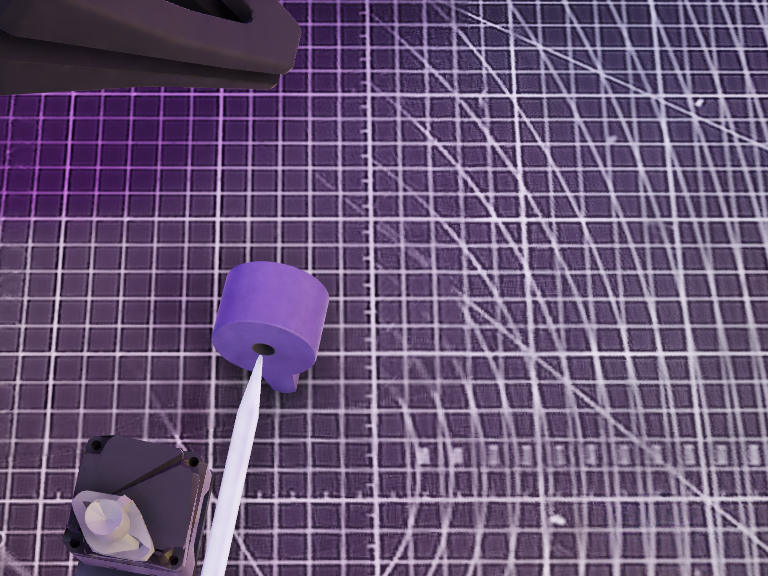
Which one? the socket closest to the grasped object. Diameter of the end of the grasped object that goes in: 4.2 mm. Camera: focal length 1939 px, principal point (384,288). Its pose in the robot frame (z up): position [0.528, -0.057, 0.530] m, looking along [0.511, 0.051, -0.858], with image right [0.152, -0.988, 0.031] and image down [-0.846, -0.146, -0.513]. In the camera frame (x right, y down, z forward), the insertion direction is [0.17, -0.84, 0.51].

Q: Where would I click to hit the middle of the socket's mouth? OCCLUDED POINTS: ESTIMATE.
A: (263,349)
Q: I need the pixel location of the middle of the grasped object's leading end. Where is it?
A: (260,355)
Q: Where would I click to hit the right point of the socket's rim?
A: (274,352)
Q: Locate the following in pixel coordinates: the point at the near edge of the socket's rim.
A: (264,344)
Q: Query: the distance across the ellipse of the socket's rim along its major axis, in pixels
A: 23 px
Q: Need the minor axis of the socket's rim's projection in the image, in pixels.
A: 11 px
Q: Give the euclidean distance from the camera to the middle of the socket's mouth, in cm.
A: 57.8 cm
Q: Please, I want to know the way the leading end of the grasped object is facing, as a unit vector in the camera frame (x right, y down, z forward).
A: [0.17, -0.90, 0.40]
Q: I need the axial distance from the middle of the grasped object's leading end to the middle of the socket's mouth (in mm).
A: 3.0 mm
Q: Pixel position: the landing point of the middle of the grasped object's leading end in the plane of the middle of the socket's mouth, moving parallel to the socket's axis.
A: (262,346)
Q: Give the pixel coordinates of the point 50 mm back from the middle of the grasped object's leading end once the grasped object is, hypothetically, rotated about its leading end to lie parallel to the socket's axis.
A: (225,507)
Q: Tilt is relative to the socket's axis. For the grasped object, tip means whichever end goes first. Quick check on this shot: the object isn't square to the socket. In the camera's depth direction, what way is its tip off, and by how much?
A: Toward the camera, 7.0°
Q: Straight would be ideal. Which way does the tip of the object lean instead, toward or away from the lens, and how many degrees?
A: Toward the lens, 7.0°
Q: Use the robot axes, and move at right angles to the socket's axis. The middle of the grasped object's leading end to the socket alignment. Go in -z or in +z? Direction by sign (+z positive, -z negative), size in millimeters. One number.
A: -1.6
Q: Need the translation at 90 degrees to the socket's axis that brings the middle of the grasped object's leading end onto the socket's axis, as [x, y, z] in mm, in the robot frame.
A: [0.0, -0.2, -1.6]
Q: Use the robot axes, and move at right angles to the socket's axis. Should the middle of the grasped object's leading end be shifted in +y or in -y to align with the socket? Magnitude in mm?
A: -y, 0.2 mm
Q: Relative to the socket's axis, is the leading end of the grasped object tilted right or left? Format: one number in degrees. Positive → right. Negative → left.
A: -0.8
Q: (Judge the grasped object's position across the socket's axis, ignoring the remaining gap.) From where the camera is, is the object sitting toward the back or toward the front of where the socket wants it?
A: front
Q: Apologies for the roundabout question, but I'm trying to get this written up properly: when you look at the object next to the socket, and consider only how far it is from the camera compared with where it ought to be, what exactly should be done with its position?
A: Move it farther from the camera
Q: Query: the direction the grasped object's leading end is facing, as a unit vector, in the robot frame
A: [0.99, -0.02, 0.12]
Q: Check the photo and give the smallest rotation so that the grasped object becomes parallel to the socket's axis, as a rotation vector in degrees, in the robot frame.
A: [0, 7, 0]
